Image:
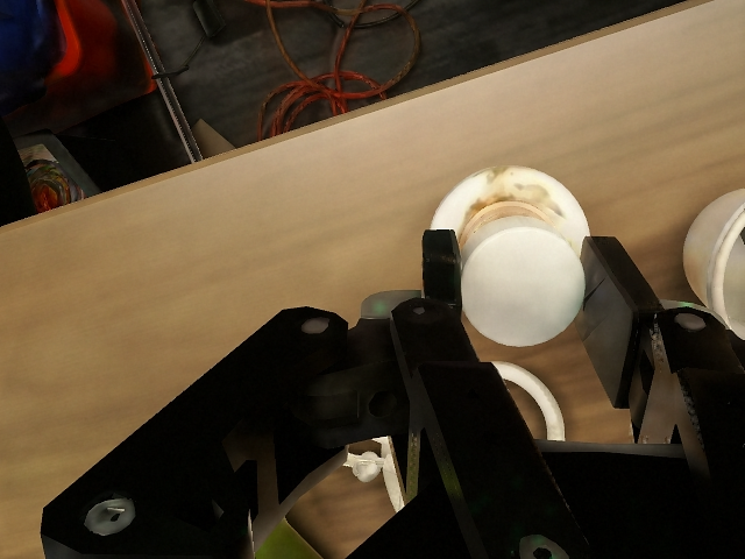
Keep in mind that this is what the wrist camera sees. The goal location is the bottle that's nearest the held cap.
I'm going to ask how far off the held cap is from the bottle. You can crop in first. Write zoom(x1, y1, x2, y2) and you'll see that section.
zoom(400, 140, 600, 340)
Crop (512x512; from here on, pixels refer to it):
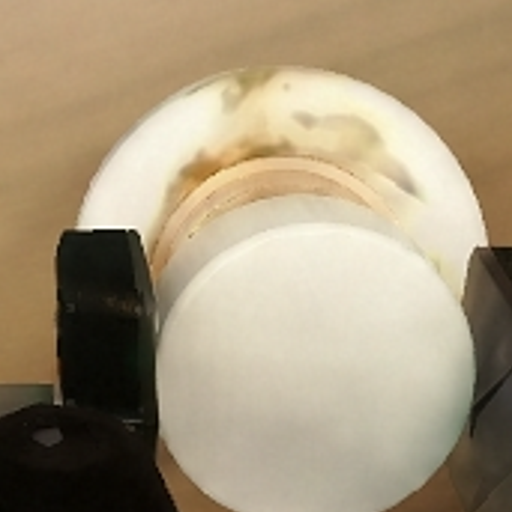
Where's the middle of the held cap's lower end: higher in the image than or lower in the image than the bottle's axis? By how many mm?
Lower, 3 mm
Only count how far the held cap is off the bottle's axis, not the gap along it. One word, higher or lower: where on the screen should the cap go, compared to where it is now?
higher
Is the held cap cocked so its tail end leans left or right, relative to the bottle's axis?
Right
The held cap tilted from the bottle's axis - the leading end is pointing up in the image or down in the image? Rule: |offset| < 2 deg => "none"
Up
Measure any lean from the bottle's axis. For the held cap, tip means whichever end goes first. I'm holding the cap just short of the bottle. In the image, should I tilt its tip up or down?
Down
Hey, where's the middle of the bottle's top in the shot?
x=286, y=300
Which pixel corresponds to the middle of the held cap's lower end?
x=294, y=346
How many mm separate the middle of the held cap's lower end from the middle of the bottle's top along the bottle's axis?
Hard to tell from nearly end-on: about 0 to 13 mm. A side view would settle it.
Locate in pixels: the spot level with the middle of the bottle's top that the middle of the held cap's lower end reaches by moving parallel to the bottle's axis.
x=291, y=332
